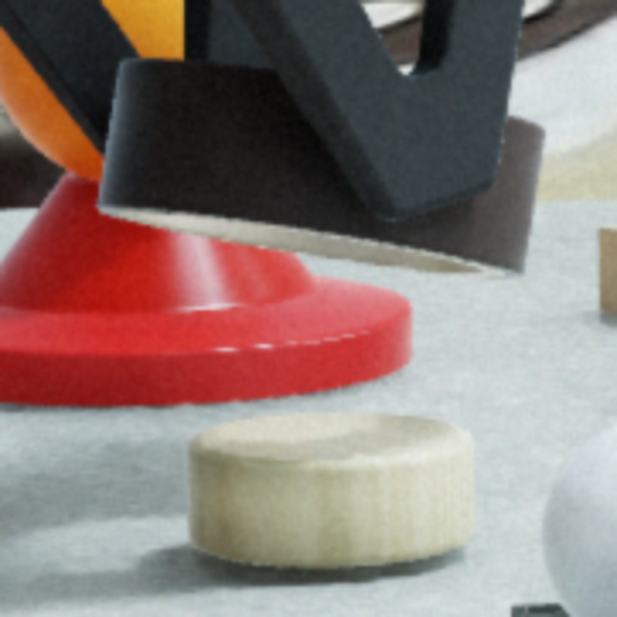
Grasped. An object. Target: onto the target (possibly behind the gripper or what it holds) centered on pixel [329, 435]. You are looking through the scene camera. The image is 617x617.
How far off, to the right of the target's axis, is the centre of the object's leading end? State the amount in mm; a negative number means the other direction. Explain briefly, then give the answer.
Bottom at [310, 244], target at [329, 435]
Gap along the axis ≈ 20.4 mm
Pushed straight on, it lands at [314, 422]
Its miss has a component of 14.6 px to the left
Scale that way ≈ 8.87 px/mm
Offset = 14.6 / 8.87 = 1.6 mm
Final answer: -1.6
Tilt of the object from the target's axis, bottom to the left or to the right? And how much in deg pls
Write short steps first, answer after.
Bottom at [310, 244]
10 mm back along its center line: [324, 157]
If it were straight, that would be at [308, 156]
The difference has a component of 15.9 px to the right
At about 8.87 px/mm, that's 15.9 / 8.87 = 1.8 mm
Its top leans asin(1.8 / 10) = 10° that way, so its bottom points to the left
Final answer: Left, 10°
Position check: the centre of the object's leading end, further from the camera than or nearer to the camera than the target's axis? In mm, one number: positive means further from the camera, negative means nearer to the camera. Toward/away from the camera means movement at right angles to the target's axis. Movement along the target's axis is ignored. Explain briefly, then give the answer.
Bottom at [310, 244], target at [329, 435]
Gap along the axis ≈ 20.4 mm
Pushed straight on, it lands at [314, 422]
Its miss has a component of 13.5 px further from the camera
Scale that way ≈ 1.55 px/mm
Offset = 13.5 / 1.55 = 8.7 mm
Final answer: +8.7
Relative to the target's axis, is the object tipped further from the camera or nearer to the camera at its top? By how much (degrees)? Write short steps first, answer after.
If it were straight, the object would be seen about 82° from end-on
It's seen about 93° from end-on
Its top leans 93 - 82 = 11° further from the camera, so its bottom points nearer to the camera
Final answer: Further, 11°
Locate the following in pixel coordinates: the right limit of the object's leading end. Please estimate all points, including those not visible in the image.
[523, 278]
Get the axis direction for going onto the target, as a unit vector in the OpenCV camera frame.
[0.02, 0.98, 0.18]
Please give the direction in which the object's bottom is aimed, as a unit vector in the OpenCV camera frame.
[-0.15, 0.99, -0.04]
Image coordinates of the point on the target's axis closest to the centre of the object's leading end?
[325, 255]
